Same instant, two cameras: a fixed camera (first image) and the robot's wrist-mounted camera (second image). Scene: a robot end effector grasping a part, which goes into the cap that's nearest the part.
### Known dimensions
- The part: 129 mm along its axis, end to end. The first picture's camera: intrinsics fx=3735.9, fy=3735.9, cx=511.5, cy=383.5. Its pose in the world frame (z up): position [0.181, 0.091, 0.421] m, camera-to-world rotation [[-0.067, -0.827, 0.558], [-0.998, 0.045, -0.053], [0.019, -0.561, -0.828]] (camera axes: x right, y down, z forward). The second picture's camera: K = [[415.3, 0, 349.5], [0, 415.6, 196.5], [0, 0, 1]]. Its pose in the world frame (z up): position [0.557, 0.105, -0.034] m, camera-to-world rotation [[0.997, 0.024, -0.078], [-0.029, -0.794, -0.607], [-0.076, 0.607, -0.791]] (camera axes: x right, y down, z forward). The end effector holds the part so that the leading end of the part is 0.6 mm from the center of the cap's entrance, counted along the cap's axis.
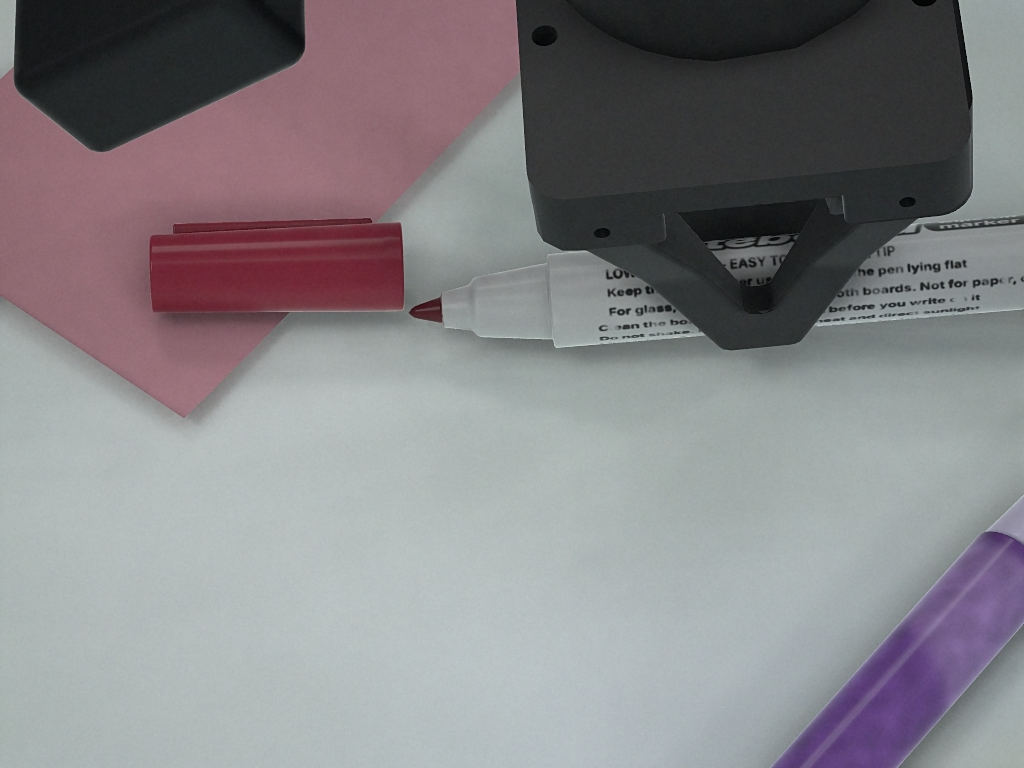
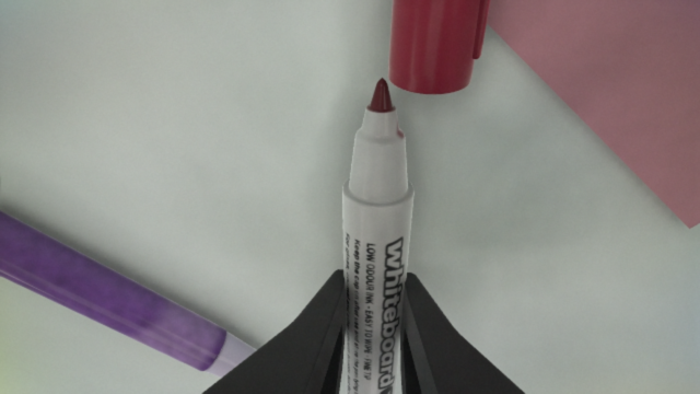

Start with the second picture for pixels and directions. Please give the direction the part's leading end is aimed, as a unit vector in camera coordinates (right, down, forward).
[0.00, -0.85, -0.53]
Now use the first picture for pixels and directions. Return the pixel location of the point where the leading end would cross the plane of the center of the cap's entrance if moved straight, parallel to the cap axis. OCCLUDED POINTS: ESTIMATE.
(404, 313)
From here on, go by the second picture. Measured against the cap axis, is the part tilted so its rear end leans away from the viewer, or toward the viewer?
Toward
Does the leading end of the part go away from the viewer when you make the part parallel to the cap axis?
No
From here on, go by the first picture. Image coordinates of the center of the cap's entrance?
(402, 266)
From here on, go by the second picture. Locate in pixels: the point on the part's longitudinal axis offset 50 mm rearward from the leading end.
(374, 270)
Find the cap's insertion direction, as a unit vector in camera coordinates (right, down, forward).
[-0.02, -0.79, -0.61]
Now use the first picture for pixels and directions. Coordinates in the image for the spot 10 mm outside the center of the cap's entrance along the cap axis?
(459, 264)
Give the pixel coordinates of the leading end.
(407, 312)
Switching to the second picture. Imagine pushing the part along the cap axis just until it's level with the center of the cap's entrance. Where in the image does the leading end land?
(382, 74)
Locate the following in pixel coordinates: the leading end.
(382, 77)
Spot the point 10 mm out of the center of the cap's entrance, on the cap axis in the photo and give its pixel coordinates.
(424, 125)
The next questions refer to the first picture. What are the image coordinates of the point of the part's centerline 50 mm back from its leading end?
(693, 289)
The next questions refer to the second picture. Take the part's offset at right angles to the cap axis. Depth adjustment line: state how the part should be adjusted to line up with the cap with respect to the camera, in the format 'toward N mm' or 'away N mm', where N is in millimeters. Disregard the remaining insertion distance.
toward 1.1 mm
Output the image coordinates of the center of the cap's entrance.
(429, 77)
